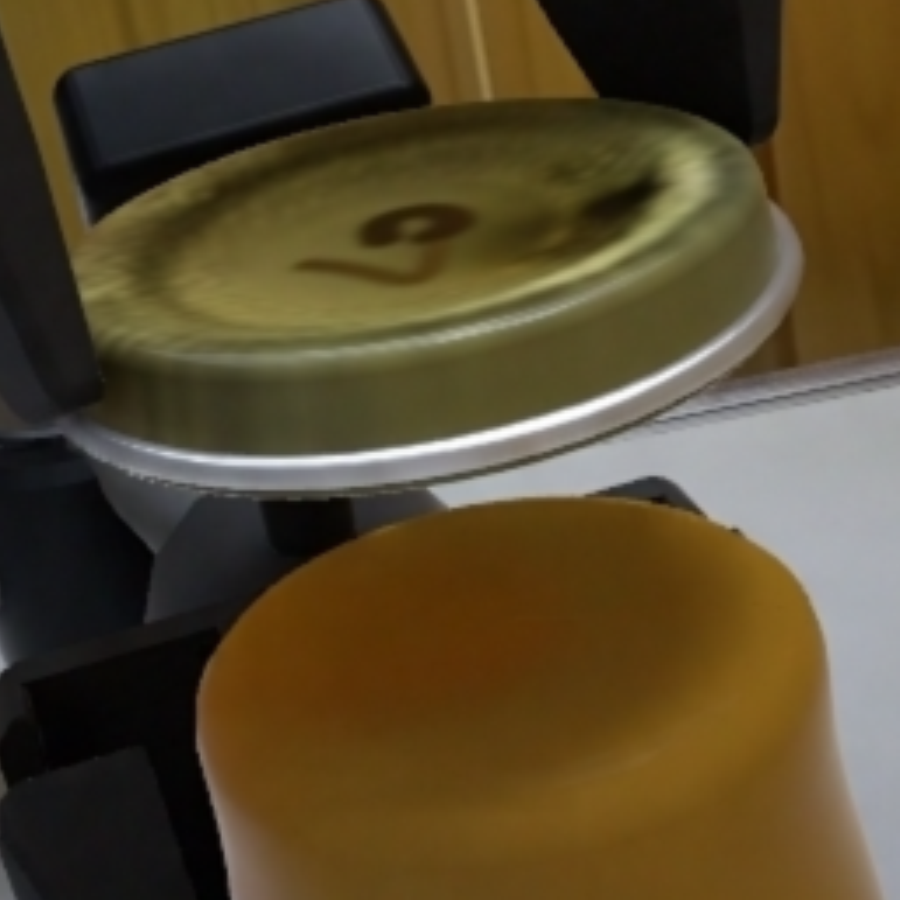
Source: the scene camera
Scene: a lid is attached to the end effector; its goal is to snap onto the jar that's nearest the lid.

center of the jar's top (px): (488, 618)
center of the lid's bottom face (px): (408, 320)
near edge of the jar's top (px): (523, 785)
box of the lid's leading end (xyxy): [46, 186, 799, 508]
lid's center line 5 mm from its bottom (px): (398, 261)
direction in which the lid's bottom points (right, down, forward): [0.21, 0.89, 0.41]
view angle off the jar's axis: 61°
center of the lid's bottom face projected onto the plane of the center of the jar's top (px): (469, 611)
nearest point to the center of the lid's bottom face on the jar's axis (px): (428, 323)
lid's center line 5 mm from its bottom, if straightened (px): (396, 260)

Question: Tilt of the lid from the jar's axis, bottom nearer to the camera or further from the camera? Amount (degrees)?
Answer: further, 4°

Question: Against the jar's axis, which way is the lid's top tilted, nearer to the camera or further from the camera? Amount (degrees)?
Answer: nearer, 4°

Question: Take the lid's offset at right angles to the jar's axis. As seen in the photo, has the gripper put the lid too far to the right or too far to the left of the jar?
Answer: It has put it too far to the left.

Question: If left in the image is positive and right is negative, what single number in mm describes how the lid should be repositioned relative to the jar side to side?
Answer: -1.4 mm

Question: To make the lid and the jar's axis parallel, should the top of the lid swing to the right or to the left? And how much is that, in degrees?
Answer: left, 1°
